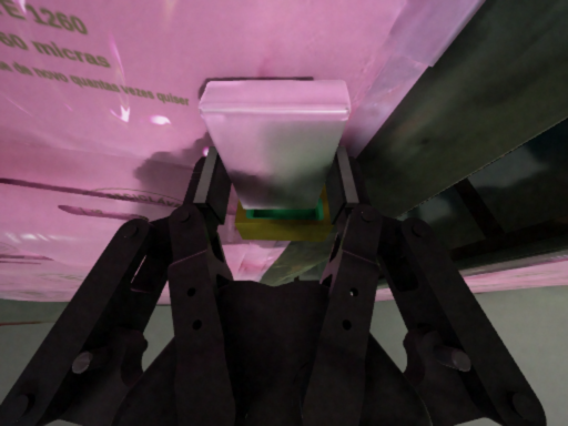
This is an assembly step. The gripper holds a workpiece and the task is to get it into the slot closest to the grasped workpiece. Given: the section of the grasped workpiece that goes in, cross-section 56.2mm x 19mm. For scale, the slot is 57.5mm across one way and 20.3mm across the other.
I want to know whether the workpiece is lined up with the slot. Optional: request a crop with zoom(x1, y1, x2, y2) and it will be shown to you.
zoom(150, 30, 350, 230)
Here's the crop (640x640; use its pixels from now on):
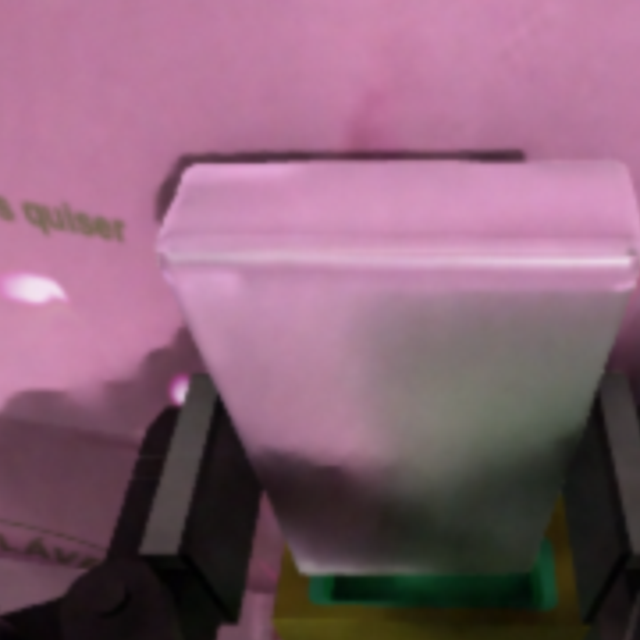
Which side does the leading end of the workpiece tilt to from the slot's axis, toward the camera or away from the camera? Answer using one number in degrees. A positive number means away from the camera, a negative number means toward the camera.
4
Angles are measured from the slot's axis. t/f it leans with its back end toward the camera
true
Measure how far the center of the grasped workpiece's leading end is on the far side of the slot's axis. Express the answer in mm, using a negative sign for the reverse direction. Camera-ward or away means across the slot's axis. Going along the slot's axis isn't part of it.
-1
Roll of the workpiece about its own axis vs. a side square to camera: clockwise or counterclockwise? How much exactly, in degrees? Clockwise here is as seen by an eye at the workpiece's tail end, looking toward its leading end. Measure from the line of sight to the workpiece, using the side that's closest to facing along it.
clockwise, 3°
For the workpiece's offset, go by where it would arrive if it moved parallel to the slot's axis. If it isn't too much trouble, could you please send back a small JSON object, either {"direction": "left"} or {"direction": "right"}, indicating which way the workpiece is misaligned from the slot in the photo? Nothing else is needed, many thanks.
{"direction": "left"}
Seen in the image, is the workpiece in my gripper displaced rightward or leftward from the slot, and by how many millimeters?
Leftward, 5 mm
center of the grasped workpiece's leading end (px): (415, 543)
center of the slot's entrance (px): (433, 569)
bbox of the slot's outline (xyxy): [320, 535, 544, 605]
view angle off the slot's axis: 31°
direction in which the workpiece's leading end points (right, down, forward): [0.00, 0.43, 0.90]
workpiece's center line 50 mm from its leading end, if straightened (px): (413, 377)
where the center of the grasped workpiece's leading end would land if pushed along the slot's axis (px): (415, 571)
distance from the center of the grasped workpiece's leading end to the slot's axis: 5 mm
